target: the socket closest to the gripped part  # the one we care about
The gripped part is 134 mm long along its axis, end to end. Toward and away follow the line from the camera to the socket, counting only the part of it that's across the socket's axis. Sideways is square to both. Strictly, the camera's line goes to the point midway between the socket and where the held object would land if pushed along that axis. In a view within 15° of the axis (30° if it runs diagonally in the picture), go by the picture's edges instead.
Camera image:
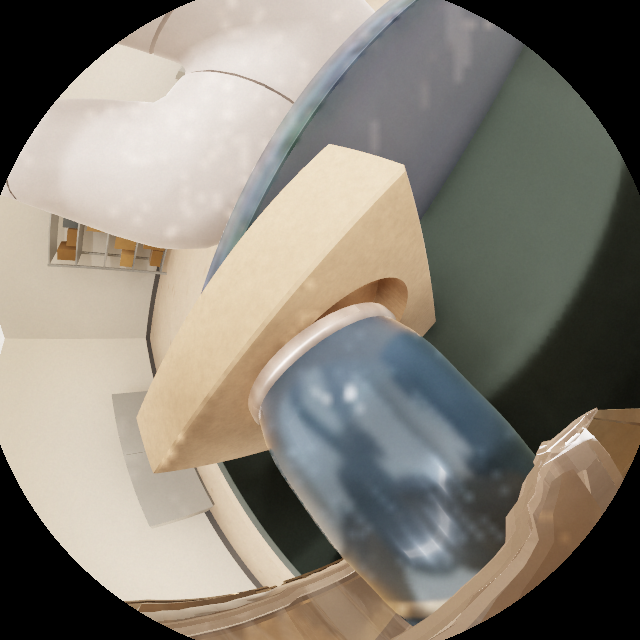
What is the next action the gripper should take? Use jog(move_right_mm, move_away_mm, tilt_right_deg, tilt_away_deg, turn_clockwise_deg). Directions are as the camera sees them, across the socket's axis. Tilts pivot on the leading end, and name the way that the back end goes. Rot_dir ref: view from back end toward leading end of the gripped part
jog(9.1, 4.2, 1, 4, 0)

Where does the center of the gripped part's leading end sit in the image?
[327, 371]

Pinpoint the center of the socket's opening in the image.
[348, 350]

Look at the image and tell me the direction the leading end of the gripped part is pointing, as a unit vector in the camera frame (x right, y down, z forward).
[-0.55, -0.62, 0.56]

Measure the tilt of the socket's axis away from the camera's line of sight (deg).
70

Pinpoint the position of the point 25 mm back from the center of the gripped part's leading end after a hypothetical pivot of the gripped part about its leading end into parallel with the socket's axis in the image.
[381, 435]

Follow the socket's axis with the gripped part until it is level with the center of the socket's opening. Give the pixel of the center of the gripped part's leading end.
[322, 366]

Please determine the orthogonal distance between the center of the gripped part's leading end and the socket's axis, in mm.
10.0
